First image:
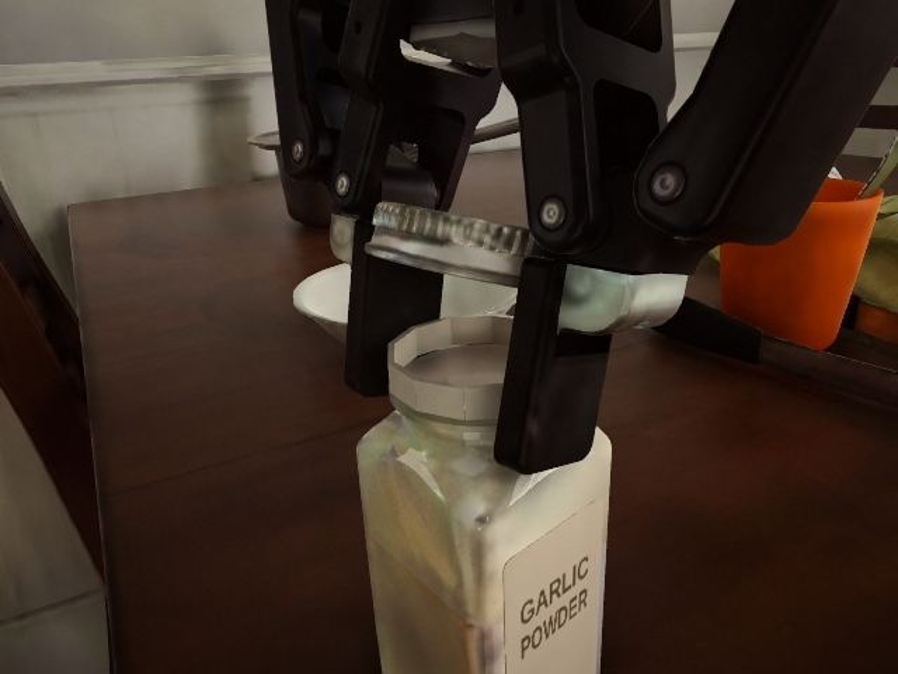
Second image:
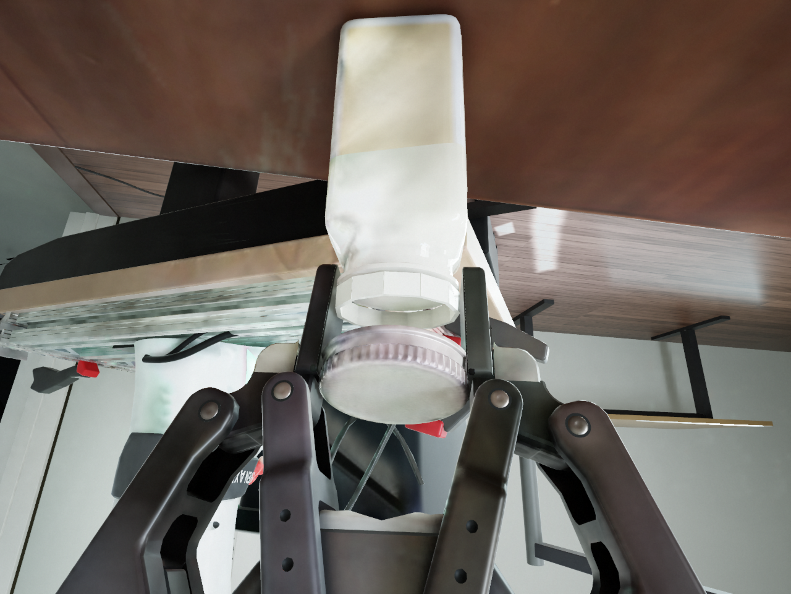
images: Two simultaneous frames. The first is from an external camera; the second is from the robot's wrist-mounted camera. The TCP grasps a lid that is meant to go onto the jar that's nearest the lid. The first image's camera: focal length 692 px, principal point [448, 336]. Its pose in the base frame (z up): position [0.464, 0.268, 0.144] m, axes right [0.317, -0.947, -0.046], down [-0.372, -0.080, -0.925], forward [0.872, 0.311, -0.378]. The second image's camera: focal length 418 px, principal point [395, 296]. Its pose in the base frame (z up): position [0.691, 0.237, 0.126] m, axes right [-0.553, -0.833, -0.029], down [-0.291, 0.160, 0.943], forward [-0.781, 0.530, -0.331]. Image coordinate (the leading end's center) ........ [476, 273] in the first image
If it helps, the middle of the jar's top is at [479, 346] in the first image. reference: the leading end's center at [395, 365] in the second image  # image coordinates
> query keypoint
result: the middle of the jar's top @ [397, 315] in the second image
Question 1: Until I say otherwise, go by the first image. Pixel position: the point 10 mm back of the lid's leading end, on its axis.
[486, 222]

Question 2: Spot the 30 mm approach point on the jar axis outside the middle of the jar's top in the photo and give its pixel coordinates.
[474, 199]

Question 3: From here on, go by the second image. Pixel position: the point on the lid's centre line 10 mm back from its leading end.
[393, 396]

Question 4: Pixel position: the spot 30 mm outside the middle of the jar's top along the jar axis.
[394, 415]

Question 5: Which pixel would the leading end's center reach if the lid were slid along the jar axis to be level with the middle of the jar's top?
[396, 315]

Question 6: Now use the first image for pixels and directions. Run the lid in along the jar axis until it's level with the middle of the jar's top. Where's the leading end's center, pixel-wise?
[478, 346]

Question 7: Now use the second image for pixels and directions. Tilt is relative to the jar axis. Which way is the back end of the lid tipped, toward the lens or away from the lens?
Toward the lens

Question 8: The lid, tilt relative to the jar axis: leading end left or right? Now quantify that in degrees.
Right, 1°
